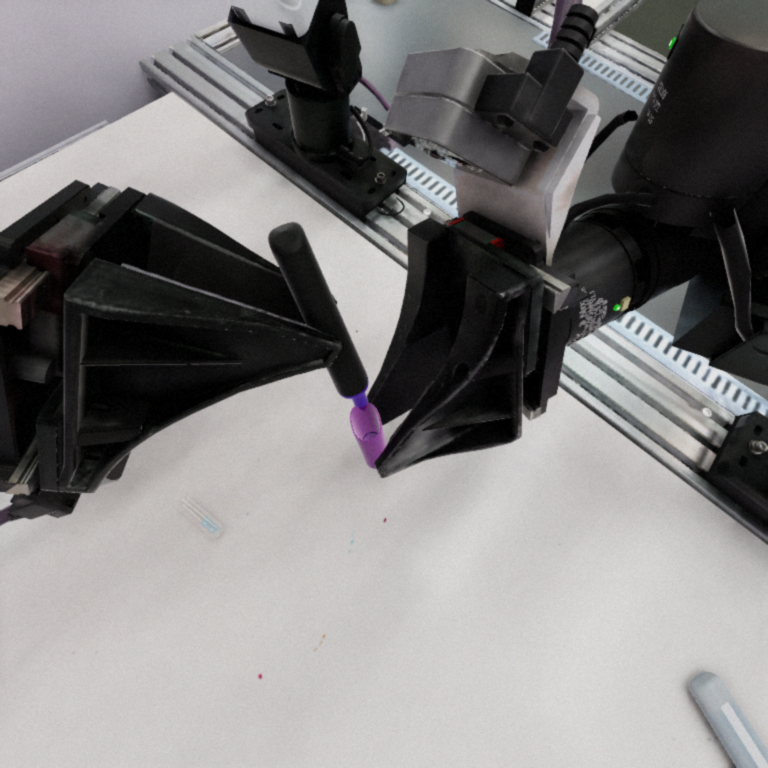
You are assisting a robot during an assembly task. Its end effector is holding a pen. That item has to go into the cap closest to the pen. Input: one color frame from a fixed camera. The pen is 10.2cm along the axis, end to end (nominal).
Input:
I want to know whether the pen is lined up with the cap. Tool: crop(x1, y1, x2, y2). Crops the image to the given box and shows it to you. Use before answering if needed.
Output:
crop(320, 370, 420, 470)
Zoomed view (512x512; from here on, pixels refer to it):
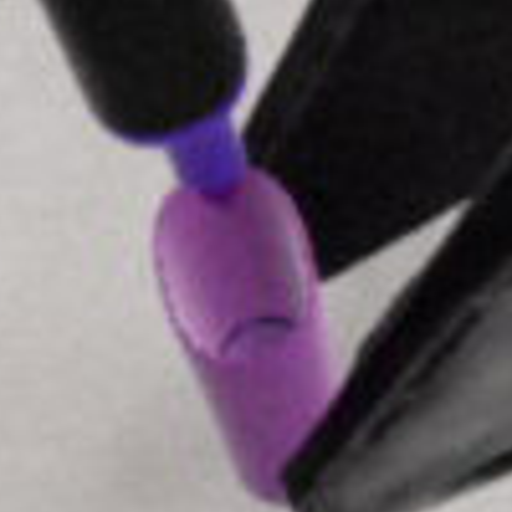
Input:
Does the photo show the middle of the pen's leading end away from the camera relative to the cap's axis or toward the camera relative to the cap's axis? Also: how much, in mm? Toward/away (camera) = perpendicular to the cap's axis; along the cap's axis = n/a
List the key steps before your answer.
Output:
Leading end at [226, 200], cap at [232, 259]
Gap along the axis ≈ 0.3 mm
Pushed straight in, it lands at [227, 202]
Its miss has a component of 56.0 px away from the camera
Scale that way ≈ 7.16 px/mm
Offset = 56.0 / 7.16 = 7.8 mm
So: 7.8 mm away
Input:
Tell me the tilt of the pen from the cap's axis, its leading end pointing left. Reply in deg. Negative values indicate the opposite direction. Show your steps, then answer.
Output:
Leading end at [226, 200]
20 mm back along its center line: [173, 82]
If it were straight, that would be at [187, 77]
The difference has a component of 15.1 px left
At about 9.96 px/mm, that's 15.1 / 9.96 = 1.5 mm
Its tail end leans asin(1.5 / 20) = 4° that way, so its leading end points right
So: -4
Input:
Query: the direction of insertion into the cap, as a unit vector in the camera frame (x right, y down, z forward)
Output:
[0.16, 0.68, 0.72]
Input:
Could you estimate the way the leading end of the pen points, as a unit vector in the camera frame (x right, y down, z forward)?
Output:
[0.23, 0.65, 0.72]
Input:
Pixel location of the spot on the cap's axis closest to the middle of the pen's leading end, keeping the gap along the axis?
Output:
[231, 258]
